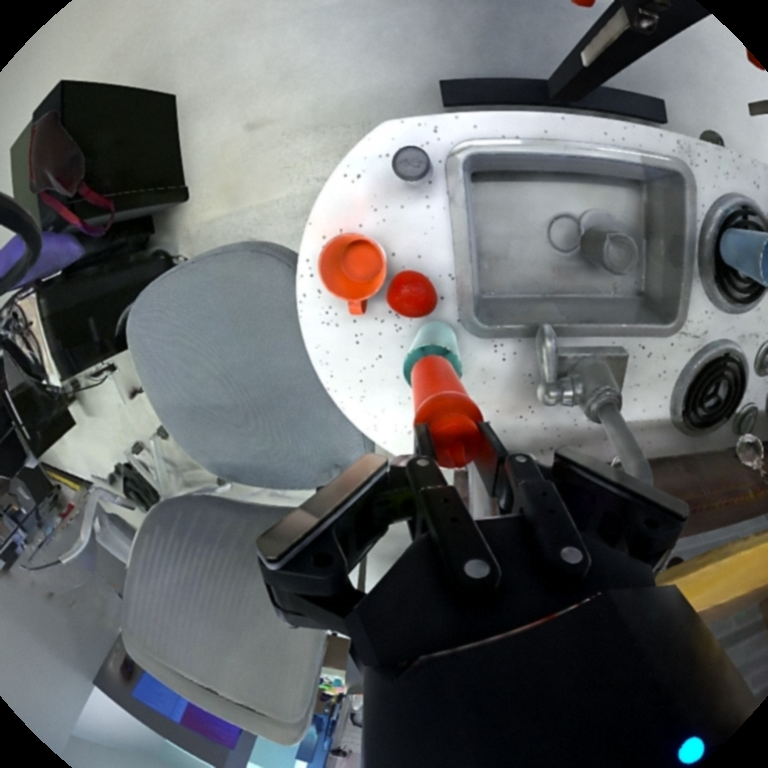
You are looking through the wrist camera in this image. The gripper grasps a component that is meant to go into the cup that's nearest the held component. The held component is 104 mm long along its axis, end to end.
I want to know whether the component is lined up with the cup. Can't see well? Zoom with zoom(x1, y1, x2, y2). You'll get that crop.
zoom(300, 280, 570, 550)
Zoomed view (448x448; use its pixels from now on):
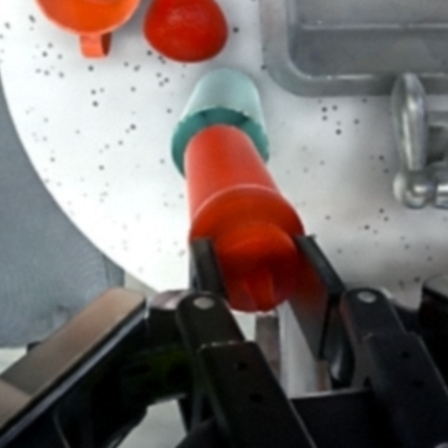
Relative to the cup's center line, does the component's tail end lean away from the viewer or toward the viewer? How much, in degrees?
toward, 7°
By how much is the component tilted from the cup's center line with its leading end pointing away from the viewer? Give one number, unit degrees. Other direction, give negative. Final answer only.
7
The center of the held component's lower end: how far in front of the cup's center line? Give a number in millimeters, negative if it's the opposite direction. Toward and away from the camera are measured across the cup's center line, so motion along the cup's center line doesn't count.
11.7
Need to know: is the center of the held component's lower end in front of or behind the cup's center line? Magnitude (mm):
in front, 11.7 mm
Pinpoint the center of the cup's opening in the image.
(219, 151)
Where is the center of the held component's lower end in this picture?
(219, 158)
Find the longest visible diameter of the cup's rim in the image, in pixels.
94 px
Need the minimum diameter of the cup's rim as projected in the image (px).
83 px
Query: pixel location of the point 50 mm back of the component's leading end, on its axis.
(237, 213)
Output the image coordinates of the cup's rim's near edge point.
(224, 108)
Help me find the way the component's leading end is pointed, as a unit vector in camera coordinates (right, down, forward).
[0.01, -0.41, 0.91]
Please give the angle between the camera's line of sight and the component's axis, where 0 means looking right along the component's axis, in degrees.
24°
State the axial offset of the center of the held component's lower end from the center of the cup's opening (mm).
28.4 mm
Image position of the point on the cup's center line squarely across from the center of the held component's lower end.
(215, 181)
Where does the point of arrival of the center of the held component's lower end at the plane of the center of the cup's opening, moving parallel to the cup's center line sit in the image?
(223, 129)
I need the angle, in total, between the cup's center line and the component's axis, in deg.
12°
